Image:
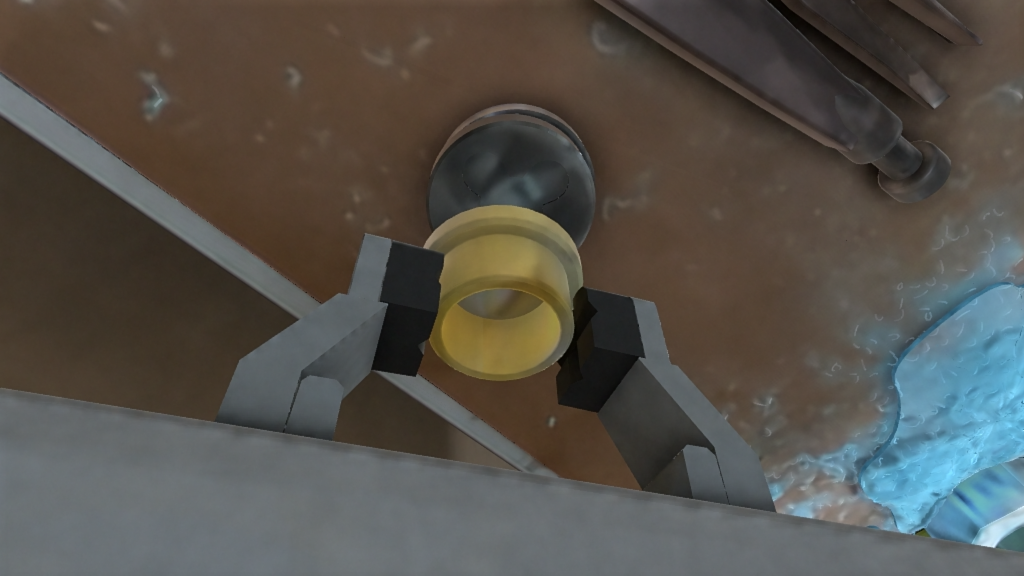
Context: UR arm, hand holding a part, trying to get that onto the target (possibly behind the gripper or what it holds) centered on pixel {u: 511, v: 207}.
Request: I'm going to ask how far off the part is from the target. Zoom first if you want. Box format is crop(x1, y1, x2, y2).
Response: crop(320, 50, 700, 430)
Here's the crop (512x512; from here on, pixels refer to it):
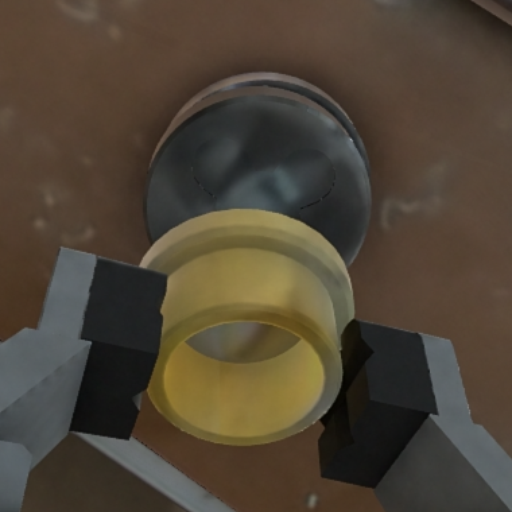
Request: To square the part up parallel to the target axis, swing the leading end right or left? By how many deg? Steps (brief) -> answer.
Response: Leading end at (242, 302)
10 mm back along its center line: (243, 345)
If it were straight, that would be at (244, 332)
The difference has a component of 2.7 px left
At about 6.94 px/mm, that's 2.7 / 6.94 = 0.4 mm
Its back end leans asin(0.4 / 10) = 2° that way, so its leading end points right
So: 2 degrees left
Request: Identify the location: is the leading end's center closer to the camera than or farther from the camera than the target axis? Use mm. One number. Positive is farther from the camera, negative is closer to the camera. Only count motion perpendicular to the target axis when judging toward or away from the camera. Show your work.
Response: Leading end at (242, 302), target at (257, 212)
Gap along the axis ≈ 54.7 mm
Pushed straight on, it lands at (234, 188)
Its miss has a component of 26.1 px closer to the camera
Scale that way ≈ 4.44 px/mm
Offset = 26.1 / 4.44 = 5.9 mm
So: -5.9
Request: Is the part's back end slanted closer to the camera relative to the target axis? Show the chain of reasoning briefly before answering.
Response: Leading end at (242, 302)
10 mm back along its center line: (243, 345)
If it were straight, that would be at (244, 332)
The difference has a component of 13.0 px farther from the camera
At about 6.08 px/mm, that's 13.0 / 6.08 = 2.1 mm
Its back end leans asin(2.1 / 10) = 12° that way, so its leading end points closer to the camera
So: No
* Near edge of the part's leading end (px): (229, 209)
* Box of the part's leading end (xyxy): [131, 209, 351, 380]
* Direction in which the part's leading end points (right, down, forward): [-0.03, -0.64, 0.77]
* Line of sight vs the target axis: 20 degrees
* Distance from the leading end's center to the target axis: 7.4 mm
